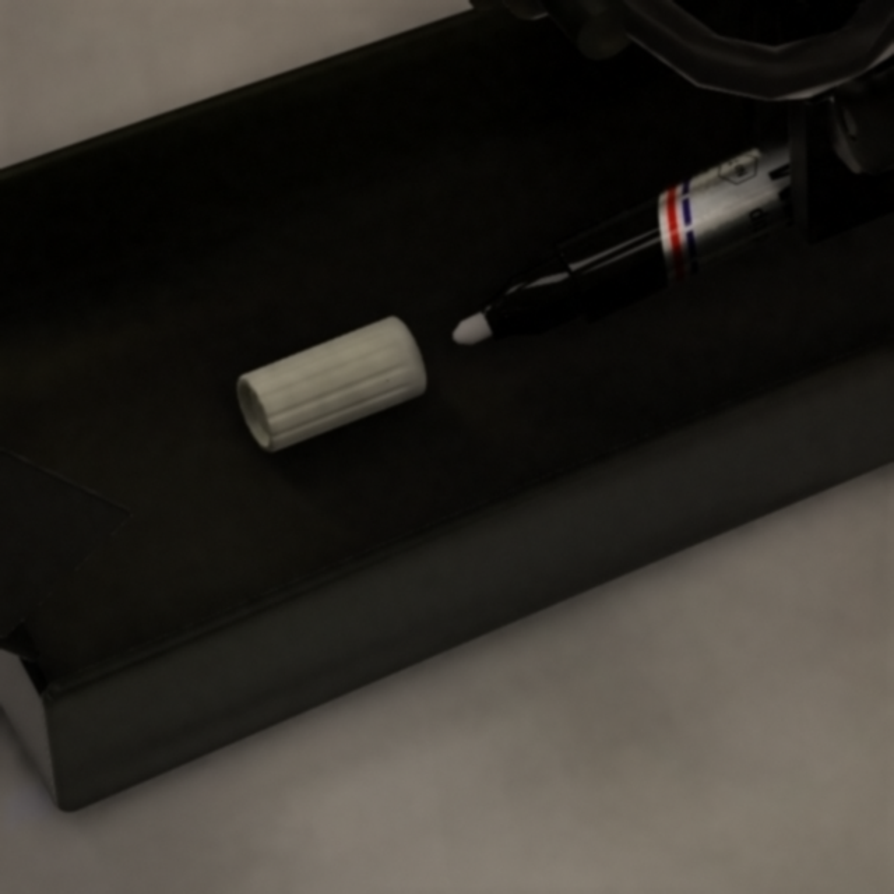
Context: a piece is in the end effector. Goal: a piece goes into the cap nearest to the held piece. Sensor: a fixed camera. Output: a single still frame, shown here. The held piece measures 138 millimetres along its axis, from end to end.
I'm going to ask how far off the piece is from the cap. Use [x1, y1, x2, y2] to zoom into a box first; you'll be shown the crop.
[360, 230, 650, 520]
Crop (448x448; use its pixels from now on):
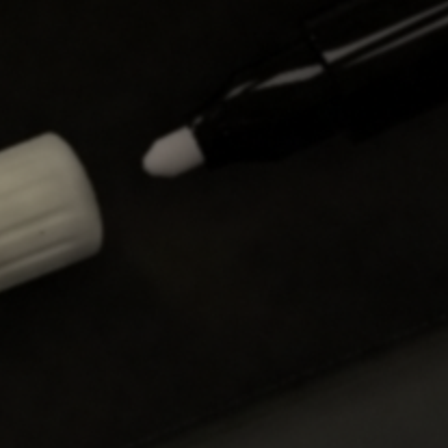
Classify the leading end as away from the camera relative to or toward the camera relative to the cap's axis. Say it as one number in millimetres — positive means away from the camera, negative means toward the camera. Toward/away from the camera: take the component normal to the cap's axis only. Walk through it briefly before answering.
Leading end at (143, 169), cap at (73, 193)
Gap along the axis ≈ 8.2 mm
Pushed straight in, it lands at (74, 196)
Its miss has a component of 0.6 px toward the camera
Scale that way ≈ 3.12 px/mm
Offset = 0.6 / 3.12 = 0.2 mm
Answer: -0.2
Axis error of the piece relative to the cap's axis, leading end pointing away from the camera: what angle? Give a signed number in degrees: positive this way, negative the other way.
15
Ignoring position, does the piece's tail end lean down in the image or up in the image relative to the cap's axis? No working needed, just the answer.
Up
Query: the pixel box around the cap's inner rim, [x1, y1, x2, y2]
[47, 141, 99, 244]
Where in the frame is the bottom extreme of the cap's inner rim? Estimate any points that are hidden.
(93, 245)
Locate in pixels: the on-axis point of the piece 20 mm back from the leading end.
(313, 87)
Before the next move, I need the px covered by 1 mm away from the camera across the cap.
3.1
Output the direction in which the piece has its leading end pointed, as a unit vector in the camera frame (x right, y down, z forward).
[-0.90, 0.43, -0.06]
